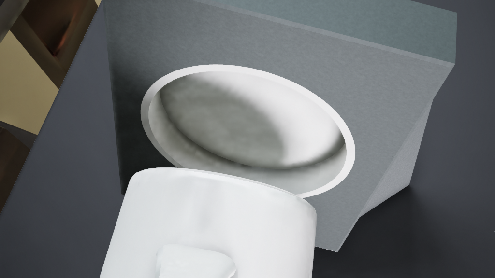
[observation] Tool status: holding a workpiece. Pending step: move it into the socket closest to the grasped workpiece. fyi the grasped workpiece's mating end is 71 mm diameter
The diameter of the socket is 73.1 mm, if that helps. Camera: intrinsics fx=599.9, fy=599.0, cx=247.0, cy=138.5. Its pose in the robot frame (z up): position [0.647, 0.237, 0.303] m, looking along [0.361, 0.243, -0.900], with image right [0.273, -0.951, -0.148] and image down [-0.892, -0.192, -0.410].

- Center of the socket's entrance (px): [245, 141]
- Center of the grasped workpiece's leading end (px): [224, 194]
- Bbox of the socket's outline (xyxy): [148, 71, 346, 195]
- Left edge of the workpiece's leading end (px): [133, 176]
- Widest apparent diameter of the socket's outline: 203 px
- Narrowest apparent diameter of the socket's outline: 115 px
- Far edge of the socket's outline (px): [231, 189]
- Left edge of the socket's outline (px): [148, 113]
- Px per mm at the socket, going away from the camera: 1.6
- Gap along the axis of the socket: 15 mm
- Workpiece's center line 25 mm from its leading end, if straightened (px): [206, 254]
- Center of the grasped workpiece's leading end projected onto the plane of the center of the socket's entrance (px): [234, 162]

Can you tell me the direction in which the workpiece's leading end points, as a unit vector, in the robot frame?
[0.99, 0.08, 0.10]

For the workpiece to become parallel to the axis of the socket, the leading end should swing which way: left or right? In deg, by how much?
Right, 5°

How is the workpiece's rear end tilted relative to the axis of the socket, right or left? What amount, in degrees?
Right, 5°

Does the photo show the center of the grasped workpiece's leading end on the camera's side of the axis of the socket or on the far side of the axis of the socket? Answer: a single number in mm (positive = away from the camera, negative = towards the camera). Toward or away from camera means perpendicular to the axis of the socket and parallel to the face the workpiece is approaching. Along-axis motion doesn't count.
16

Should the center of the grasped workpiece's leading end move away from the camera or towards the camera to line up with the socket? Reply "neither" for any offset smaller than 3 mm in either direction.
Towards

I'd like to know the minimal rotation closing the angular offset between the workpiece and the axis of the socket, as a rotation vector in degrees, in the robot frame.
[-1, 18, 0]

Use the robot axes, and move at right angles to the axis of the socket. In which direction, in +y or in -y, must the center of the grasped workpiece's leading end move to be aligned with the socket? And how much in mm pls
-y, 6 mm

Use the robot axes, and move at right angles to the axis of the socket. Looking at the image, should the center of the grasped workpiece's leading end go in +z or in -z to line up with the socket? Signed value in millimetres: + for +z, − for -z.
14

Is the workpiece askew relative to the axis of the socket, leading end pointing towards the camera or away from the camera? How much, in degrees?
Towards, 18°

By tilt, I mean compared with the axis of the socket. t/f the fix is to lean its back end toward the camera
true

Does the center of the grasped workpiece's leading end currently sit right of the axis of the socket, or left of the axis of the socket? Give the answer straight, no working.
Left
